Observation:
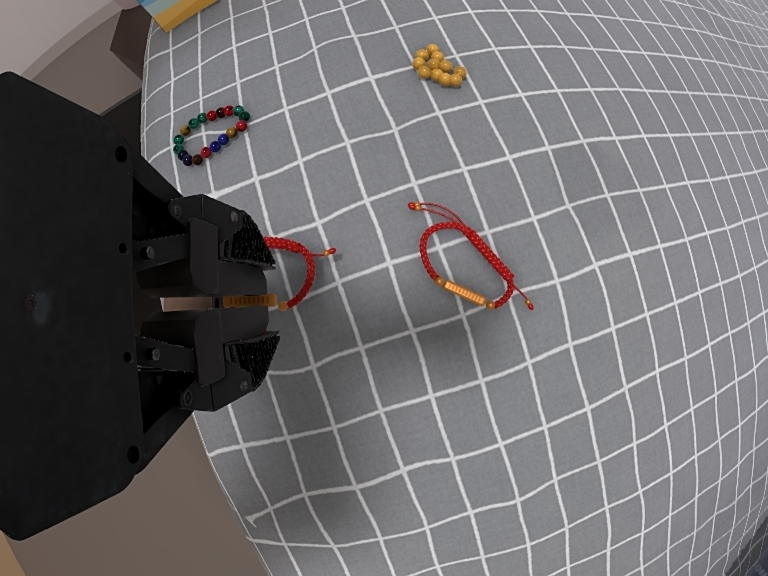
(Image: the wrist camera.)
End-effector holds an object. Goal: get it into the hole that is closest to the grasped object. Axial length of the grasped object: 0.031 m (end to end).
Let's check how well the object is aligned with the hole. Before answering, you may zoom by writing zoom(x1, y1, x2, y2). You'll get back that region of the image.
zoom(170, 250, 270, 350)
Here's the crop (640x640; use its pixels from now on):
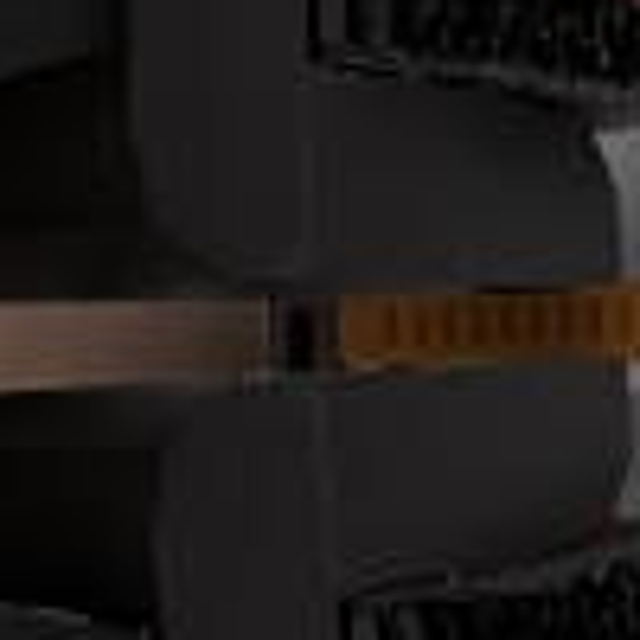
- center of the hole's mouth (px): (300, 356)
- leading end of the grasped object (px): (342, 329)
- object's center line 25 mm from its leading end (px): (620, 321)
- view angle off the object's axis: 81.8 degrees
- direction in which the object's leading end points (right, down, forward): [-0.95, 0.02, -0.30]
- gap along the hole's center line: 4.4 mm
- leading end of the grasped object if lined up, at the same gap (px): (343, 355)
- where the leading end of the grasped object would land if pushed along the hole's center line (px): (298, 329)
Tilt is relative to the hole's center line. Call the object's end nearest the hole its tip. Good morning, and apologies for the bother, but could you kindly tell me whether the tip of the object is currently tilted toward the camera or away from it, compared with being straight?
Toward
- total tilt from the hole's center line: 19.0 degrees
